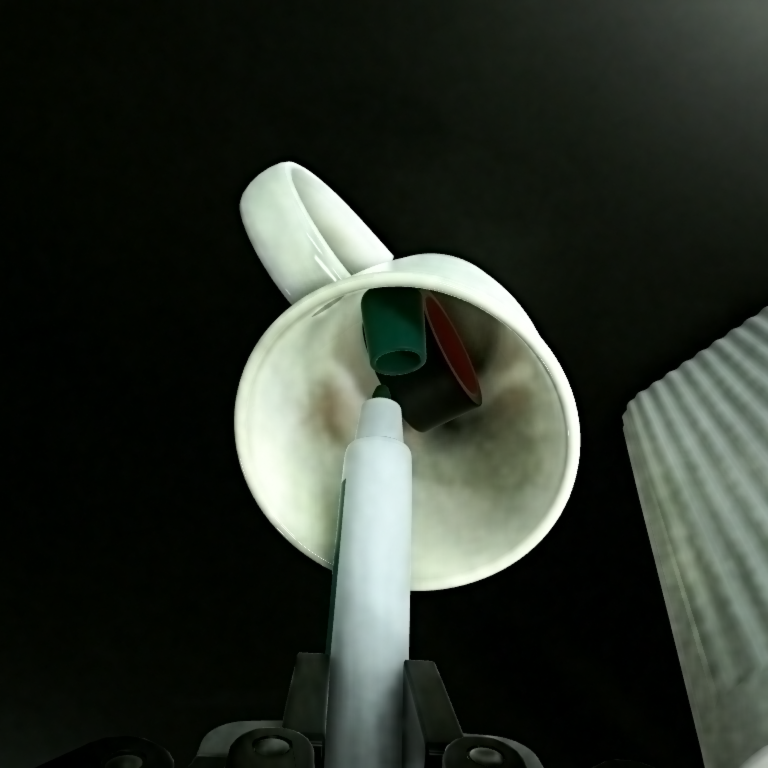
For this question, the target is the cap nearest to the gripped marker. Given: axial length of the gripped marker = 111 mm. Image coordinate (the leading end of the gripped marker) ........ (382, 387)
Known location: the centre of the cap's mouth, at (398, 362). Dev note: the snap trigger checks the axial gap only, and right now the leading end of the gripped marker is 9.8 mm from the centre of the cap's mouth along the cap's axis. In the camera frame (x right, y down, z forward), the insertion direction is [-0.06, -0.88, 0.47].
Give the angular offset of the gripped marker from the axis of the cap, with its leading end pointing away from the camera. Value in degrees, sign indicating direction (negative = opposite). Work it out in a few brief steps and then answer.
If it were straight, the gripped marker would be seen about 63° from end-on
It's seen about 54° from end-on
Its back end leans 63 - 54 = 9° nearer to the camera, so its leading end points further from the camera
Final answer: +9
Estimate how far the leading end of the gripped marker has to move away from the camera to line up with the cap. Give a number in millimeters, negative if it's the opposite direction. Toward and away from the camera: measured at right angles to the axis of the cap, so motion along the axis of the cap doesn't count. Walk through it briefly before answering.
Leading end at (382, 387), cap at (398, 362)
Gap along the axis ≈ 9.8 mm
Pushed straight in, it lands at (380, 357)
Its miss has a component of 6.7 px nearer to the camera
Scale that way ≈ 1.72 px/mm
Offset = 6.7 / 1.72 = 3.9 mm
Final answer: +3.9
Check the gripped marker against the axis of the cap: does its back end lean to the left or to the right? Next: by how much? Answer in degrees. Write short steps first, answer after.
Leading end at (382, 387)
50 mm back along its center line: (372, 560)
If it were straight, that would be at (393, 569)
The difference has a component of 19.9 px to the left
At about 4.2 px/mm, that's 19.9 / 4.2 = 4.7 mm
Its back end leans asin(4.7 / 50) = 5° that way, so its leading end points to the right
Final answer: 5° left
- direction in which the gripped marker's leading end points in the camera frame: [0.04, -0.80, 0.59]
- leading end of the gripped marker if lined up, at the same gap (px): (400, 392)
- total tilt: 10°
